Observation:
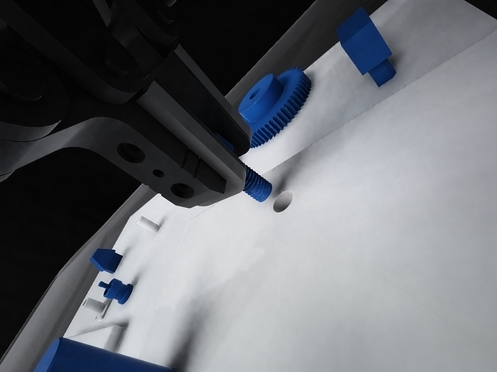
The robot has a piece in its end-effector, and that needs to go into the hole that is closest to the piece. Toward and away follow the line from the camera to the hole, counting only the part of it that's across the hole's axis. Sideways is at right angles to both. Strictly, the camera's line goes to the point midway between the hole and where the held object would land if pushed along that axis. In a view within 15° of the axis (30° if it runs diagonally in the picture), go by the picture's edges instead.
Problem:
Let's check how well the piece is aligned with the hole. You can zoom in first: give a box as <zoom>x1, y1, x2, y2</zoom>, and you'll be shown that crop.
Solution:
<zoom>220, 140, 320, 240</zoom>
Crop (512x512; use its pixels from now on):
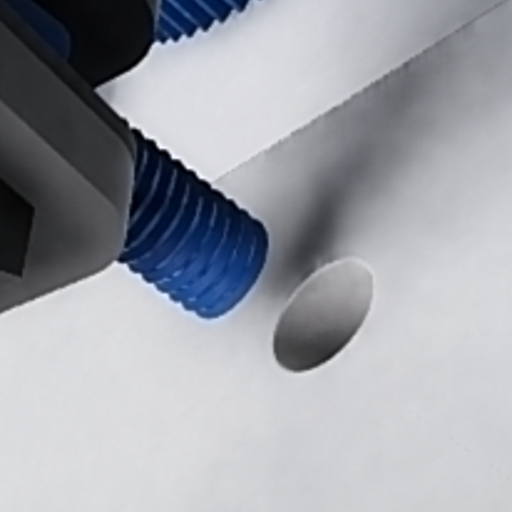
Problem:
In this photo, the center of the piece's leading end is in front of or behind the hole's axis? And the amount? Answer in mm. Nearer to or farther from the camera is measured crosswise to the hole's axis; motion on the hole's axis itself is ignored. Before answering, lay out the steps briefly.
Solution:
Leading end at (229, 270), hole at (320, 313)
Gap along the axis ≈ 5.3 mm
Pushed straight in, it lands at (278, 308)
Its miss has a component of 36.0 px away from the viewer
Scale that way ≈ 7.65 px/mm
Offset = 36.0 / 7.65 = 4.7 mm
Answer: 4.7 mm behind
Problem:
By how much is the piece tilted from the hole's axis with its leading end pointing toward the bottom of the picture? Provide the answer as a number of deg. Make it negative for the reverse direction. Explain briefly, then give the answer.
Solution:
Leading end at (229, 270)
10 mm back along its center line: (125, 194)
If it were straight, that would be at (128, 191)
The difference has a component of 4.1 px toward the bottom of the picture
At about 14.67 px/mm, that's 4.1 / 14.67 = 0.3 mm
Its tail end leans asin(0.3 / 10) = 2° that way, so its leading end points toward the top of the picture
Answer: -2
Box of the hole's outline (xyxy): [273, 259, 371, 370]
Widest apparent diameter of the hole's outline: 129 px
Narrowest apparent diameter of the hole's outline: 72 px
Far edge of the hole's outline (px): (293, 292)
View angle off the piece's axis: 61 deg
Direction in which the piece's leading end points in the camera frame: [0.73, 0.53, 0.43]
